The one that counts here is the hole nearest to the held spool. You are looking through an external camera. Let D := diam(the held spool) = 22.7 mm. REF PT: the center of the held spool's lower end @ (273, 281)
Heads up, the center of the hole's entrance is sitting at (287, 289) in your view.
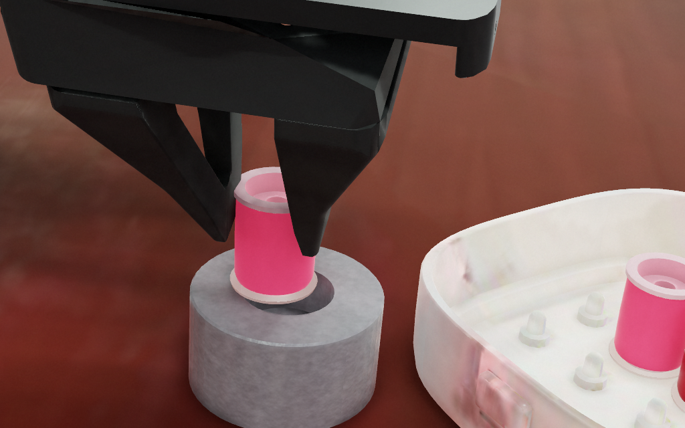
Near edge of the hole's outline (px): (286, 315)
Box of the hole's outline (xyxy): [240, 265, 334, 315]
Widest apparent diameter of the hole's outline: 93 px
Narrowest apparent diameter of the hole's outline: 50 px
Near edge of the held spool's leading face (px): (272, 304)
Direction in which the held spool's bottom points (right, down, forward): [-0.07, 0.88, 0.47]
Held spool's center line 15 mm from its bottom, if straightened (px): (276, 231)
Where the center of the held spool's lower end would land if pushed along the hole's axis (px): (273, 286)
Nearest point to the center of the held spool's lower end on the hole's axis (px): (288, 284)

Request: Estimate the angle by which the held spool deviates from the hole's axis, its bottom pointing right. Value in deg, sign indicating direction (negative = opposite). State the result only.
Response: 0

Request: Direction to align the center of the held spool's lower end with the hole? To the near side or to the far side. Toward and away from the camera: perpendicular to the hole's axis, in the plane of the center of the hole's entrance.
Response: Near side

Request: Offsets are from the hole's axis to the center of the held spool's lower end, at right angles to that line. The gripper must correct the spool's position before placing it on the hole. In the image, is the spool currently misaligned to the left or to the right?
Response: To the left
